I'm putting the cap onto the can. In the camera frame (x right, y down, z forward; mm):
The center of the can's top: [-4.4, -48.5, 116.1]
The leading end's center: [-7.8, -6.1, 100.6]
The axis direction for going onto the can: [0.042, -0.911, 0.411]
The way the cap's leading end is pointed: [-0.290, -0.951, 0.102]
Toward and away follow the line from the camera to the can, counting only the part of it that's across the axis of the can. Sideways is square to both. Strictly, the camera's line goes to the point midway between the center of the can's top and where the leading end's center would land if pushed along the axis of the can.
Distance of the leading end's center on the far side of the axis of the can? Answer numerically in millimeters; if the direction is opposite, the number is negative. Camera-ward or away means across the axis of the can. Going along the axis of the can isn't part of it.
3.4
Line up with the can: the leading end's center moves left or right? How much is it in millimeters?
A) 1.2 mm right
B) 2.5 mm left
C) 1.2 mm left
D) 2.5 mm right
A
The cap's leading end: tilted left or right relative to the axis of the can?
Left
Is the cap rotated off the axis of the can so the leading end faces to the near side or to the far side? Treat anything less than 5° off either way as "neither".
Near side
